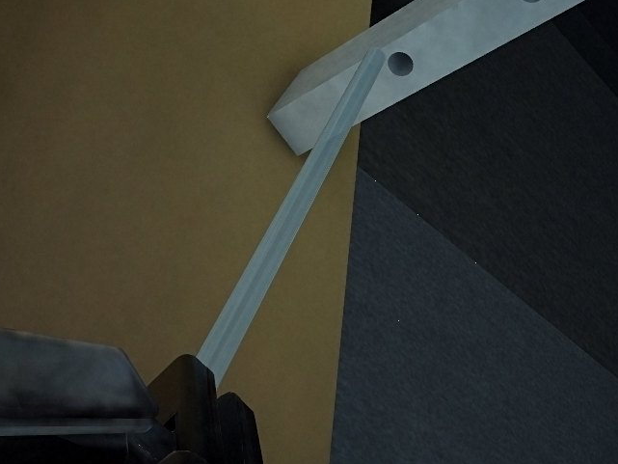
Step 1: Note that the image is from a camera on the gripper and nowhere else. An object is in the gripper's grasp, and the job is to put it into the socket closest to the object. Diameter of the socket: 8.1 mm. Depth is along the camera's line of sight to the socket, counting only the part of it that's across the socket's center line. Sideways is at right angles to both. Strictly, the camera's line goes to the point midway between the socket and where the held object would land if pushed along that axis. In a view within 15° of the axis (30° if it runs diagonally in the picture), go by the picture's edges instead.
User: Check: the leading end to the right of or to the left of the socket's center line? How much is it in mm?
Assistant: 7.6 mm left

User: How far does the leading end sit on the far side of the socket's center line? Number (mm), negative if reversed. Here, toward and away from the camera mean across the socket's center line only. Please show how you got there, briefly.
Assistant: Leading end at (375, 56), socket at (400, 64)
Gap along the axis ≈ 6.7 mm
Pushed straight in, it lands at (381, 47)
Its miss has a component of 4.7 px to the near side
Scale that way ≈ 2.89 px/mm
Offset = 4.7 / 2.89 = 1.6 mm
Answer: -1.6
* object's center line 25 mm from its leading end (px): (355, 95)
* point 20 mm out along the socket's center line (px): (383, 93)
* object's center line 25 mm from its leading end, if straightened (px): (352, 94)
